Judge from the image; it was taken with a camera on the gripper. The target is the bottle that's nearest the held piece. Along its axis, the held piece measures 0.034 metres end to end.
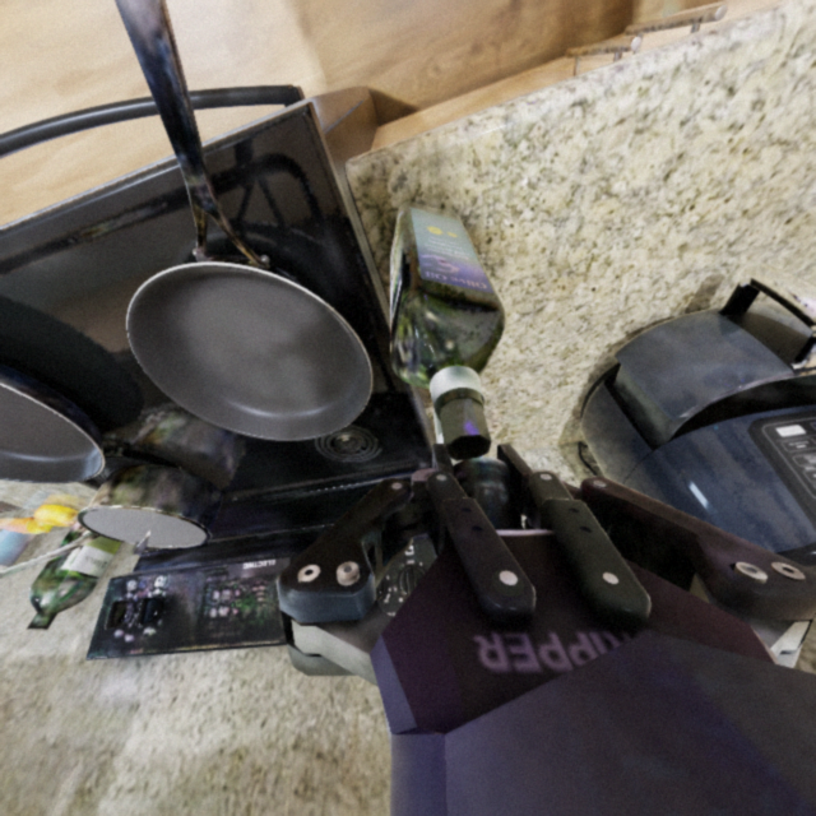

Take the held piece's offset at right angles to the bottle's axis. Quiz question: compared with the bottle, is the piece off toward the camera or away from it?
Away from it
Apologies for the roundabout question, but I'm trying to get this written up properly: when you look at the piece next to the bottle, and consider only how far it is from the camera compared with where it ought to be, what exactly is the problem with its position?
It's too far from the camera
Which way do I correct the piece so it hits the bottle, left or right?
left
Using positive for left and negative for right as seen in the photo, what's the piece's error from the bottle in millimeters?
-2.2 mm
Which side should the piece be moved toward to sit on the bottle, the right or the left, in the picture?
left
